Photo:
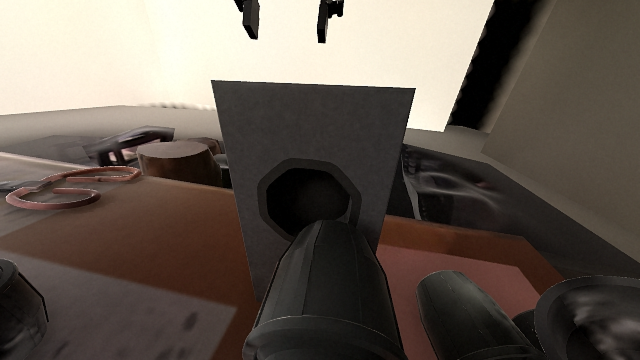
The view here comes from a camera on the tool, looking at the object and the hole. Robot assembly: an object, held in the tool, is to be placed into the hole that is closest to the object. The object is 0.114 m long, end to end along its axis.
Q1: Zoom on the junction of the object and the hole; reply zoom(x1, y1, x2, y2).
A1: zoom(160, 10, 510, 360)
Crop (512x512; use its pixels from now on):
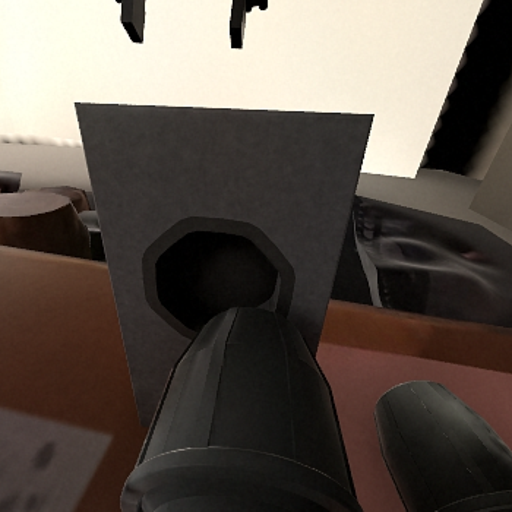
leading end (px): x=251, y=344
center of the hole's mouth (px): x=216, y=288
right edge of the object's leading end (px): x=302, y=353
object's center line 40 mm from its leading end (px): x=241, y=492
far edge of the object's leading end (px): x=244, y=377
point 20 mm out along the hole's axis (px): x=203, y=332
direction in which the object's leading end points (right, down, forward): [0.11, -0.46, 0.88]
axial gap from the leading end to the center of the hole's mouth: 6 mm
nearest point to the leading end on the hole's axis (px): x=213, y=299
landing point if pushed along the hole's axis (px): x=252, y=332
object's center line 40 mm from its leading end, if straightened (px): x=241, y=491
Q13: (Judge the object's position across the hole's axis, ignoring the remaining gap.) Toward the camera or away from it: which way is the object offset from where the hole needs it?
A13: Away
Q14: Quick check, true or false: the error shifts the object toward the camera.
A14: False
